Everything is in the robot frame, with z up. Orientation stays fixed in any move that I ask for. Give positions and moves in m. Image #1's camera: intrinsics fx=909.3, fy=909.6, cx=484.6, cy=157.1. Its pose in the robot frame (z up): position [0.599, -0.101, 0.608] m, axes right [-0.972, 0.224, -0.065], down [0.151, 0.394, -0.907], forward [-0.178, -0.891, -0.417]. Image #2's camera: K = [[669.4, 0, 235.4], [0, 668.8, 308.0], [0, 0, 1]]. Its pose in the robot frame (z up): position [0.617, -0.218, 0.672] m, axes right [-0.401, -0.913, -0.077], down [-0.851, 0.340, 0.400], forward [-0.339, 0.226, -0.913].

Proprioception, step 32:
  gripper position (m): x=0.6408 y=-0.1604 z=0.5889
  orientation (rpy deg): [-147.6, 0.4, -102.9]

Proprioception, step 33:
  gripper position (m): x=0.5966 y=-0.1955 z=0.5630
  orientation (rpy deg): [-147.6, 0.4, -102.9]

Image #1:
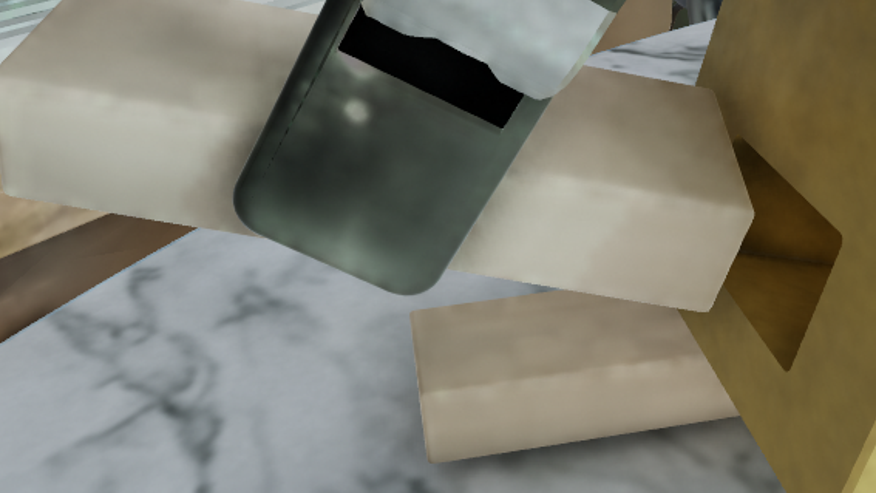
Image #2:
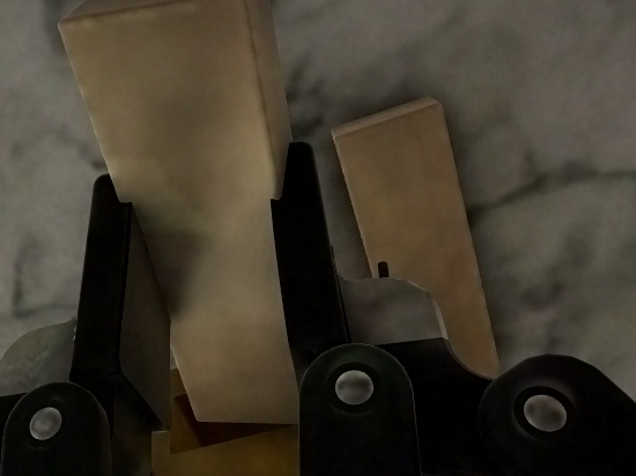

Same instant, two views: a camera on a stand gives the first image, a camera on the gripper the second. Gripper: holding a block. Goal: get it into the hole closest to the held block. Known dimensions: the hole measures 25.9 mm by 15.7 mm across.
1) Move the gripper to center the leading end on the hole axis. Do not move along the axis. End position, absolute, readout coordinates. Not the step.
x=0.5977 y=-0.1875 z=0.5617

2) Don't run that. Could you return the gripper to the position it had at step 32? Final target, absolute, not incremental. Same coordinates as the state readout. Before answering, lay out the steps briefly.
Now at x=0.5966 y=-0.1955 z=0.5630
Move by x=0.0442 y=0.0351 z=0.0259
x: 0.5966 + 0.0442 = 0.6408
y: -0.1955 + 0.0351 = -0.1604
z: 0.5630 + 0.0259 = 0.5889
So: x=0.6408 y=-0.1604 z=0.5889
